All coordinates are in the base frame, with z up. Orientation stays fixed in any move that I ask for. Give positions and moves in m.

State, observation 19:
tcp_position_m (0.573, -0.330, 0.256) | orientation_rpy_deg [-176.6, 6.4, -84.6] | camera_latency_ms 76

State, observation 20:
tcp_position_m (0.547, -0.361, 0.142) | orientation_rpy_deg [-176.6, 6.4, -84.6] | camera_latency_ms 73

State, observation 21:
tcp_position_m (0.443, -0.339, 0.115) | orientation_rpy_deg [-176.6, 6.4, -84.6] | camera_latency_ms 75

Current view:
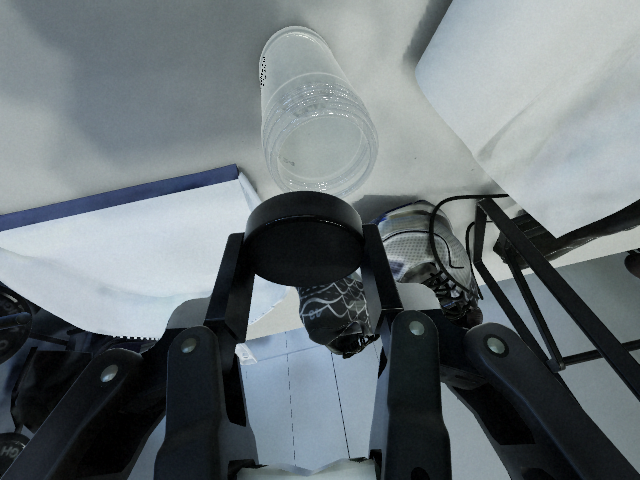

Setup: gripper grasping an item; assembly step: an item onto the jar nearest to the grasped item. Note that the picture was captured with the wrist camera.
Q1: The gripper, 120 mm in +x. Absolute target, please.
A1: (0.563, -0.339, 0.115)

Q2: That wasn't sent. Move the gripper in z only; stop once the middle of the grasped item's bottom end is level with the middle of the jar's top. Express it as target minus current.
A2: (0.000, 0.000, -0.013)

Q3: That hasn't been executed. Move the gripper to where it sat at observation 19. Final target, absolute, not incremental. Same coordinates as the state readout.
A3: (0.573, -0.330, 0.256)
